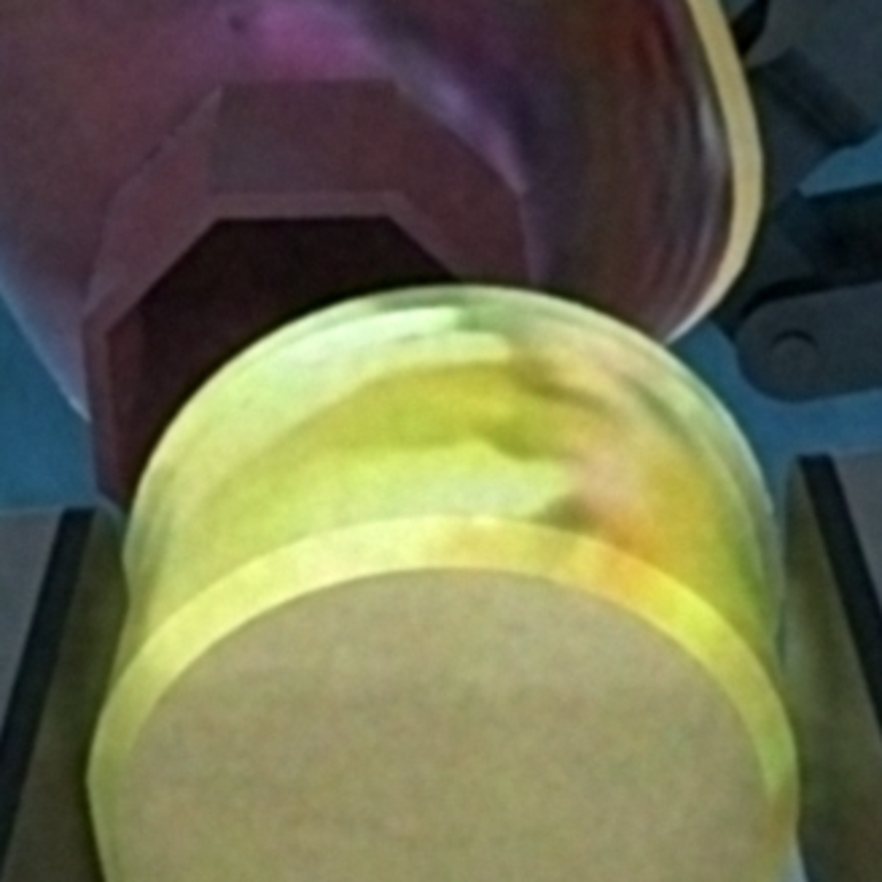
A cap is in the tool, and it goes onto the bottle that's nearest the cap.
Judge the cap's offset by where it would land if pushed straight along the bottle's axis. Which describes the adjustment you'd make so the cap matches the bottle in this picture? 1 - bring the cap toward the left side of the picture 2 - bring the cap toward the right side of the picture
1
